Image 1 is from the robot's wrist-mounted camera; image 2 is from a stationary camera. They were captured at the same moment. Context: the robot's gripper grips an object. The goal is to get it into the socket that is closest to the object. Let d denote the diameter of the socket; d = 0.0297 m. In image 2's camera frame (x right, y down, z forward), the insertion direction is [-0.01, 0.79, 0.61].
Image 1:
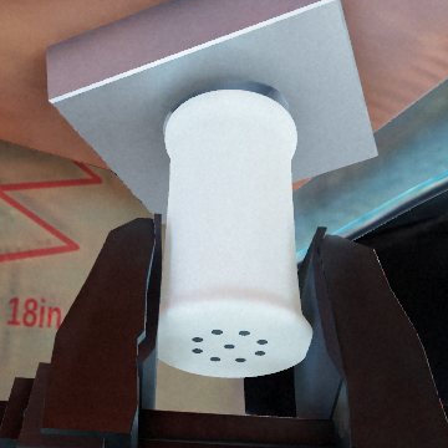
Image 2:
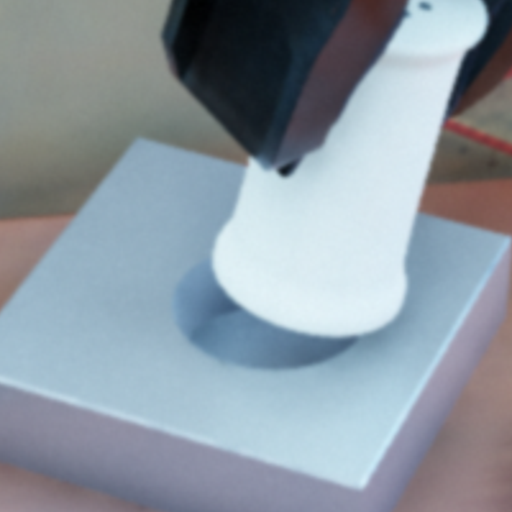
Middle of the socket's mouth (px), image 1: (226, 122)
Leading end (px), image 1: (230, 133)
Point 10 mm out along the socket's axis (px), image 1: (234, 157)
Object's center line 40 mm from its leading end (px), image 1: (229, 297)
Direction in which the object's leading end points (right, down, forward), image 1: [0.03, -0.77, 0.64]
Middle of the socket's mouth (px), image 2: (271, 305)
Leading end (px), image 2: (306, 281)
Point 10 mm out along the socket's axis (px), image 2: (272, 253)
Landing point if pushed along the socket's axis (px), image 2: (305, 322)
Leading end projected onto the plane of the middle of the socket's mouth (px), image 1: (224, 106)

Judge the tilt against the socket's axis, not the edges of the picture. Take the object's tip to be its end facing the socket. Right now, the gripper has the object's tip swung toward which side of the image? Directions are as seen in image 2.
Left

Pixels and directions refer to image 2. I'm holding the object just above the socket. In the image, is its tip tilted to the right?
No

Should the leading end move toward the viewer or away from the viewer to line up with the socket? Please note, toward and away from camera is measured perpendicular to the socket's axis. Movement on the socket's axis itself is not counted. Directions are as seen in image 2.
Away

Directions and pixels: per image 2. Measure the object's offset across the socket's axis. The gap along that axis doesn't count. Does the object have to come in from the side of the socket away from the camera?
No

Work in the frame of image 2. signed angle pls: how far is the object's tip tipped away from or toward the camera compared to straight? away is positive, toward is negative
-5°

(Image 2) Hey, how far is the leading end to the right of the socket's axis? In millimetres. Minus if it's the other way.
5.1

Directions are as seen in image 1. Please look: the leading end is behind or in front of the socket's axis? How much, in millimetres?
In front, 6.2 mm
